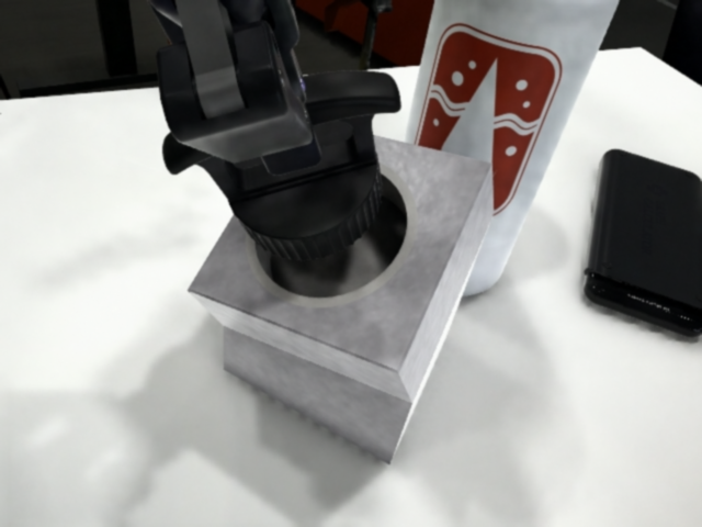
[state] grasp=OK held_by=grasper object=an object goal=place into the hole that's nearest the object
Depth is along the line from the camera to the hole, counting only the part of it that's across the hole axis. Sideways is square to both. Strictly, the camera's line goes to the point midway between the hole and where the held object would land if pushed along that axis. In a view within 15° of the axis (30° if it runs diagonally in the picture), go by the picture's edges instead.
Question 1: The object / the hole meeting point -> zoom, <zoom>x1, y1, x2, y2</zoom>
<zoom>210, 70, 500, 360</zoom>
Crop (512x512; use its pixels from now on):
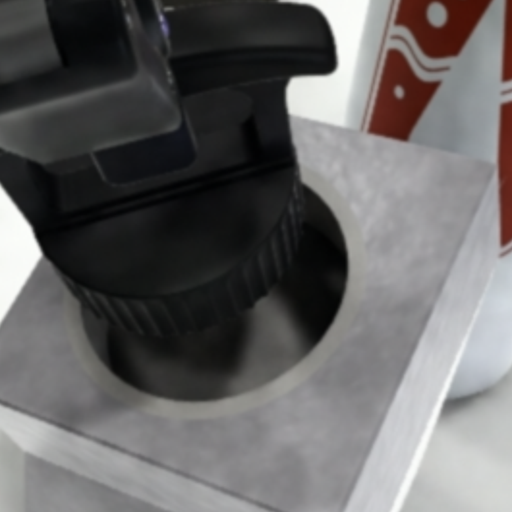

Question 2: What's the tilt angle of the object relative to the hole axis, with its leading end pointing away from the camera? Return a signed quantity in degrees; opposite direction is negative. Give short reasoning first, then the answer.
Leading end at (178, 222)
20 mm back along its center line: (160, 180)
If it were straight, that would be at (156, 177)
The difference has a component of 4.5 px toward the camera
At about 3.08 px/mm, that's 4.5 / 3.08 = 1.5 mm
Its back end leans asin(1.5 / 20) = 4° that way, so its leading end points away from the camera
=> 4

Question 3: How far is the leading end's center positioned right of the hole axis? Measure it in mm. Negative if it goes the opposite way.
-1.8

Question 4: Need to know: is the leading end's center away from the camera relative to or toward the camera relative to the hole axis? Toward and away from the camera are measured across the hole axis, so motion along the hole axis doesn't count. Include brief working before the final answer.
Leading end at (178, 222), hole at (211, 276)
Gap along the axis ≈ 3.9 mm
Pushed straight in, it lands at (182, 230)
Its miss has a component of 53.4 px away from the camera
Scale that way ≈ 3.05 px/mm
Offset = 53.4 / 3.05 = 17.5 mm
=> Away

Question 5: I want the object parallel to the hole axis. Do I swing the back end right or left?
Left

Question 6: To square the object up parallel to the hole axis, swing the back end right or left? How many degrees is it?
Left, 2°
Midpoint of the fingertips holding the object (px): (143, 115)
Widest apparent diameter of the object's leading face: 255 px
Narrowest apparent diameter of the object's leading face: 213 px
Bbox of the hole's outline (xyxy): [80, 164, 347, 401]
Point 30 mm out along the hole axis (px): (180, 210)
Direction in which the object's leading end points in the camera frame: [0.16, 0.42, 0.89]
